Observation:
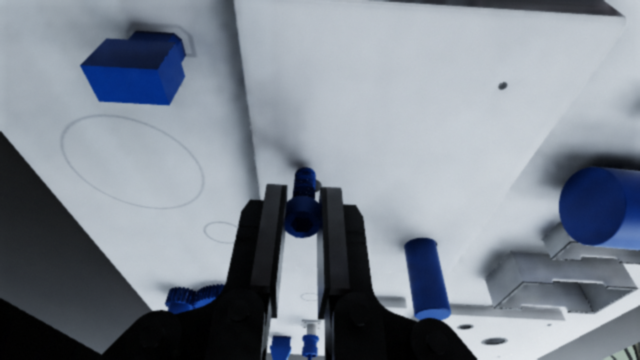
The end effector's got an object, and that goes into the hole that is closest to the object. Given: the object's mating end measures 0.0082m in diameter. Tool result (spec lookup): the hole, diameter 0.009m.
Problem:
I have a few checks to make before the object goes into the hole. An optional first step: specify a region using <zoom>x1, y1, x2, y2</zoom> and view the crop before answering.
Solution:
<zoom>220, 120, 350, 250</zoom>
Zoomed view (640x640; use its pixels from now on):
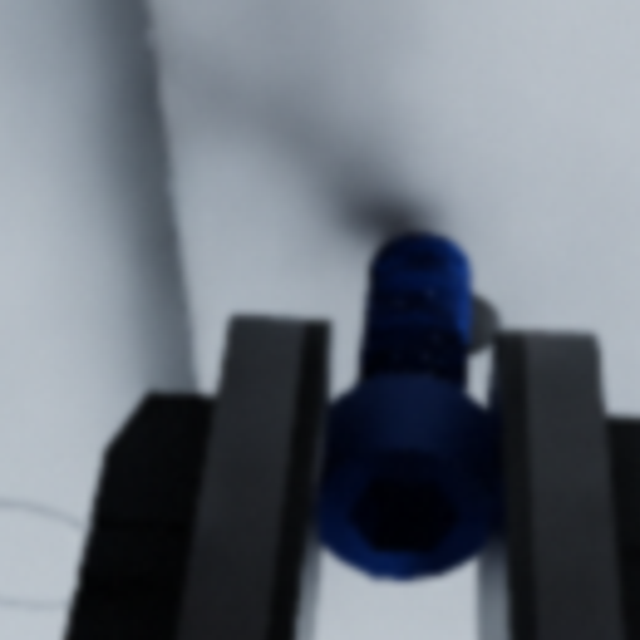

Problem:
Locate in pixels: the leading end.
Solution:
(420, 271)

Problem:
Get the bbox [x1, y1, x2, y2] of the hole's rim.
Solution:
[396, 289, 498, 358]

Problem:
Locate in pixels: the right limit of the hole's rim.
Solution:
(499, 328)

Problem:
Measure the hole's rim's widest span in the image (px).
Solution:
103

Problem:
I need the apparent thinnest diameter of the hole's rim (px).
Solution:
68

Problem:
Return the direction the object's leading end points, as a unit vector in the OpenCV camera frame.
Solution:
[0.01, -0.61, 0.79]

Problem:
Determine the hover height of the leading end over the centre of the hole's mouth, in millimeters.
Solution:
2.9

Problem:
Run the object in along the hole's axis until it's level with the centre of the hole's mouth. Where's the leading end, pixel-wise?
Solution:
(422, 246)

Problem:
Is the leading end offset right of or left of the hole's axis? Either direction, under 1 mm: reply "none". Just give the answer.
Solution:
Left

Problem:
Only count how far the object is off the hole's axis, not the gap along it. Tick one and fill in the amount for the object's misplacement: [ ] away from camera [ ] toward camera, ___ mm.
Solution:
Toward camera, 9.6 mm

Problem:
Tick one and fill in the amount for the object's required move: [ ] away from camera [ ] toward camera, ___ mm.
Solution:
Away from camera, 9.6 mm

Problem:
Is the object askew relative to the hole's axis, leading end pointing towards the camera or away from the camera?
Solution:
Away
